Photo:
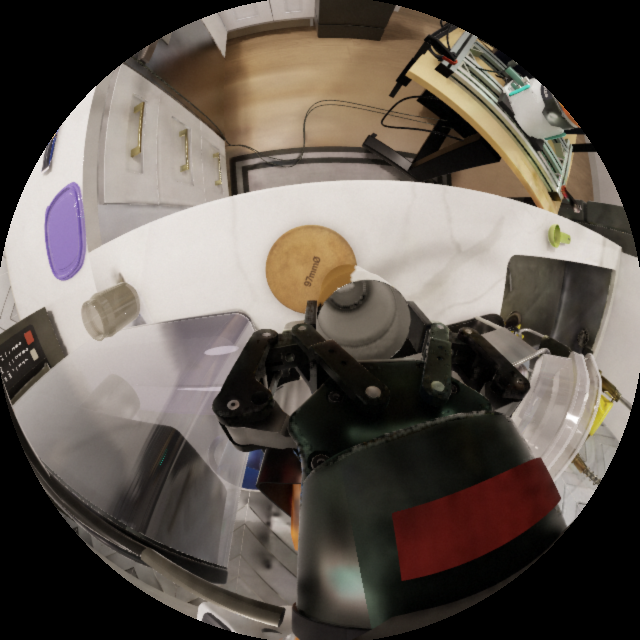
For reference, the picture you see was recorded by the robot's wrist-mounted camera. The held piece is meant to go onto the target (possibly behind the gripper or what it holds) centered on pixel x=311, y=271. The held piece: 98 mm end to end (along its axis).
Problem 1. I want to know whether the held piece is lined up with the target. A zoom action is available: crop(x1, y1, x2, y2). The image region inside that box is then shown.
crop(200, 130, 490, 420)
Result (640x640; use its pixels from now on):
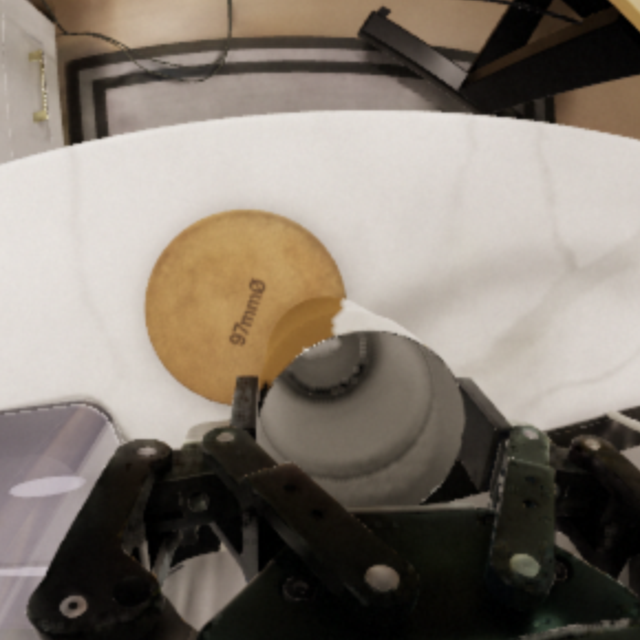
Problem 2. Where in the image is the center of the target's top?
(245, 312)
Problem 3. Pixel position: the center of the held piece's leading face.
(323, 349)
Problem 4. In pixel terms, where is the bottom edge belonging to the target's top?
(246, 407)
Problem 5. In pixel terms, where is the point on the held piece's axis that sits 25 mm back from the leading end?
(330, 365)
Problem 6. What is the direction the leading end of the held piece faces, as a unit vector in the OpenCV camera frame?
[-0.02, -0.40, 0.91]
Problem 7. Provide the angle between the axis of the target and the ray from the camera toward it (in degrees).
11°
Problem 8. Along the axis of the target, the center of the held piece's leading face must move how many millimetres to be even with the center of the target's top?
Can't tell exactly when looking along the axis: probably 0 to 23 mm. A look from the side would help.
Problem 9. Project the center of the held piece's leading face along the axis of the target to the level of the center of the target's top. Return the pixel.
(322, 347)
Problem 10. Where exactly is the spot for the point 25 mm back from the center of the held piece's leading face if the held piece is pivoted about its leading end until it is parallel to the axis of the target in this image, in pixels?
(331, 364)
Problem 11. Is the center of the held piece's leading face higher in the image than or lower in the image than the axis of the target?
Lower
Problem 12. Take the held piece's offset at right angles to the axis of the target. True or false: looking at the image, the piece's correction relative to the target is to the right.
False
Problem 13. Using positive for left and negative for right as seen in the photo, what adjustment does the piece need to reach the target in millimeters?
+38 mm
